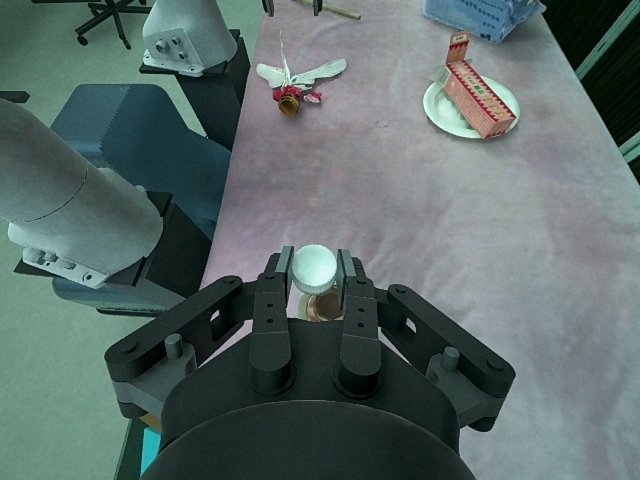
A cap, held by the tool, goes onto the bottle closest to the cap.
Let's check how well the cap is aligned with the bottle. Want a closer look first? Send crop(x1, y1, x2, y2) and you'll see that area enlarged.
crop(260, 240, 390, 370)
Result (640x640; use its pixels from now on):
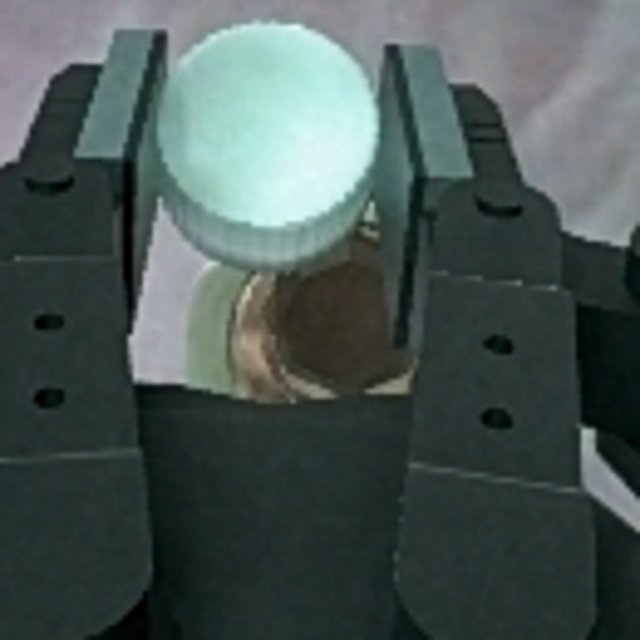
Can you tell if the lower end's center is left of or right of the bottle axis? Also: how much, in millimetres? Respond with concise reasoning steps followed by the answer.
Lower end at [266, 169], bottle at [347, 310]
Gap along the axis ≈ 15.6 mm
Pushed straight on, it lands at [273, 204]
Its miss has a component of 72.7 px left
Scale that way ≈ 7.13 px/mm
Offset = 72.7 / 7.13 = 10.2 mm
Answer: 10.2 mm left
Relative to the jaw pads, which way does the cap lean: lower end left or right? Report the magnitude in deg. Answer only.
1° right
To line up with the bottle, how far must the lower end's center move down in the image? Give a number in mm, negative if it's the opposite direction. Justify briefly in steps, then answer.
Lower end at [266, 169], bottle at [347, 310]
Gap along the axis ≈ 15.6 mm
Pushed straight on, it lands at [273, 204]
Its miss has a component of 106.8 px up in the image
Scale that way ≈ 7.02 px/mm
Offset = 106.8 / 7.02 = 15.2 mm
Answer: 15.2
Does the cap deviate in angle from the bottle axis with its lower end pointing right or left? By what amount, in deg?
4° left
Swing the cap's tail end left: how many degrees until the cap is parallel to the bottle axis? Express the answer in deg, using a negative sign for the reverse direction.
4
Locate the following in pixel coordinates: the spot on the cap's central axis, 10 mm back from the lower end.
[267, 139]
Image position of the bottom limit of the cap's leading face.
[265, 275]
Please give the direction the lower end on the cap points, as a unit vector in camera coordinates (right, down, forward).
[-0.03, 0.49, 0.87]
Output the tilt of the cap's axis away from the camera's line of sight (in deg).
22
